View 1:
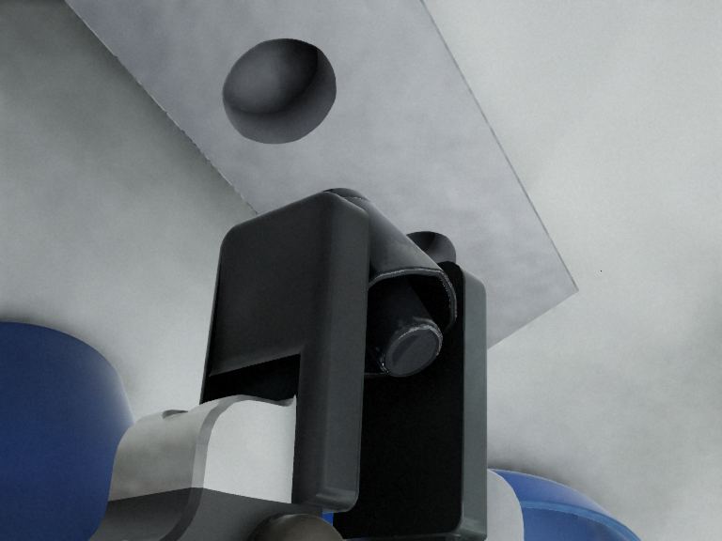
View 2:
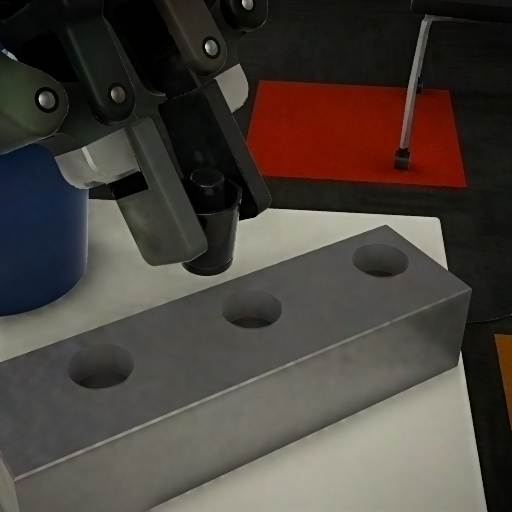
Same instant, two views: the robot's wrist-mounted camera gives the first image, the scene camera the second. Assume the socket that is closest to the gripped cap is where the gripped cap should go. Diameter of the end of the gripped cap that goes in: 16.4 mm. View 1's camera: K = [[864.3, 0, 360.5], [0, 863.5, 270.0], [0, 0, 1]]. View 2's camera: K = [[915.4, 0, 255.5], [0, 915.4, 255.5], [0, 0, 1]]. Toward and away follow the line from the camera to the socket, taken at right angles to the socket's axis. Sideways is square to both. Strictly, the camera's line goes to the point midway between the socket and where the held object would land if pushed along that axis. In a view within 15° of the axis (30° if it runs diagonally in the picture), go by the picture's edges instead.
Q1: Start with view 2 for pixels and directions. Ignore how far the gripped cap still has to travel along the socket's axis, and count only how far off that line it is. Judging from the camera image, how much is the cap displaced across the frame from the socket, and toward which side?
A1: 12.8 mm toward the left
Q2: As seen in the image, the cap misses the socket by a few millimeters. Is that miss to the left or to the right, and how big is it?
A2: To the left, 12.8 mm
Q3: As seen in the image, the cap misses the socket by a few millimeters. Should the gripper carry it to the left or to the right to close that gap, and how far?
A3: To the right, 12.8 mm
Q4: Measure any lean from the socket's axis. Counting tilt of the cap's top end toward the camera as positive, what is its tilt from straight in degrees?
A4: 5°
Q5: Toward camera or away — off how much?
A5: 2.0 mm toward the camera.
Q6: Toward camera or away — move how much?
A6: 2.0 mm away from the camera.
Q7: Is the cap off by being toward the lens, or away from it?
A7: Toward the lens, 2.0 mm.
